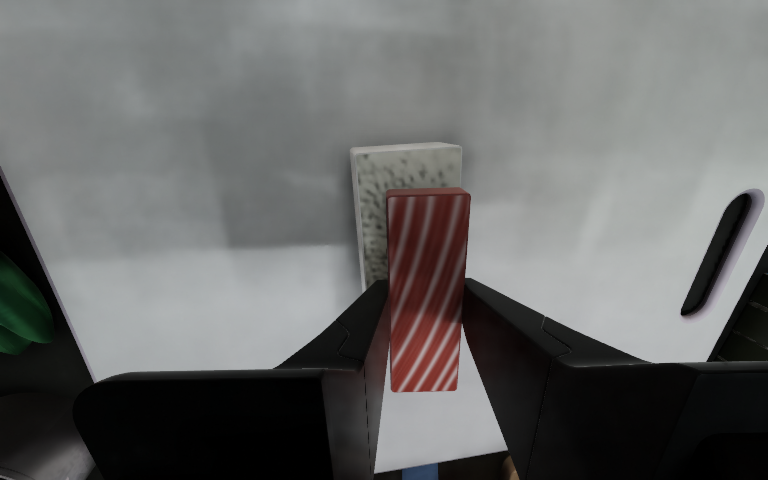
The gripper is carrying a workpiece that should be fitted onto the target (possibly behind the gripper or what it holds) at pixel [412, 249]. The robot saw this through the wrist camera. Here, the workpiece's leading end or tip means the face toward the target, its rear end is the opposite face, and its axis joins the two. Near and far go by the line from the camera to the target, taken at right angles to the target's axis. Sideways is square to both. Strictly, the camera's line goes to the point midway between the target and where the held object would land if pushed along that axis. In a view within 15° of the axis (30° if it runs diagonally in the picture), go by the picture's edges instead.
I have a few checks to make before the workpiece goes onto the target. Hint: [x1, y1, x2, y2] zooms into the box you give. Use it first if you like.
[150, 10, 620, 480]
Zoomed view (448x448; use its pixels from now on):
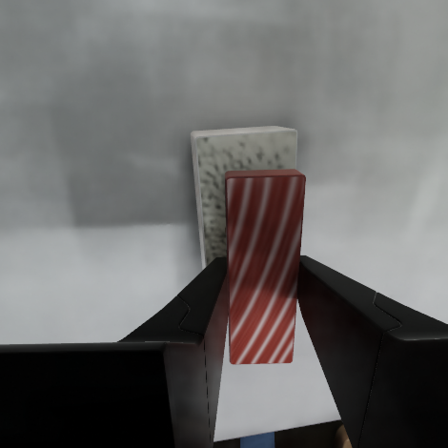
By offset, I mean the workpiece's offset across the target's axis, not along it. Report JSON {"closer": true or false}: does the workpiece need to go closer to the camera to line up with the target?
{"closer": true}
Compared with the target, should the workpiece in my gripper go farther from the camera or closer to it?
It should go closer to the camera.
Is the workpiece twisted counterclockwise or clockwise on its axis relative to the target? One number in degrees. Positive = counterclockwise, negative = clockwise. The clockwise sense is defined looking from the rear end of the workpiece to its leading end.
-1
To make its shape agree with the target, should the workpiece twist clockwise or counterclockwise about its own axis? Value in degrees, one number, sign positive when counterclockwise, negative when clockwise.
+1
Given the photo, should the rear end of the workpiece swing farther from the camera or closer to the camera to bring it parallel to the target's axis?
Farther
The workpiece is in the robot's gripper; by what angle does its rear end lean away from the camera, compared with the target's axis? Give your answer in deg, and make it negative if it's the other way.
-6
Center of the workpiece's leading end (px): (259, 266)
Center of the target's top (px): (250, 228)
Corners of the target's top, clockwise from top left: (194, 136), (299, 128), (291, 296), (209, 309)
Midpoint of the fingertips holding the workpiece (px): (255, 269)
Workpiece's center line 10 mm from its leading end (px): (262, 280)
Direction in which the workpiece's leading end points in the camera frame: [0.00, -0.34, 0.94]
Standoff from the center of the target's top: 5.7 mm
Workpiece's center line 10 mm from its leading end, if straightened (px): (267, 281)
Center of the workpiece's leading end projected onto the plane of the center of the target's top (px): (255, 259)
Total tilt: 10°
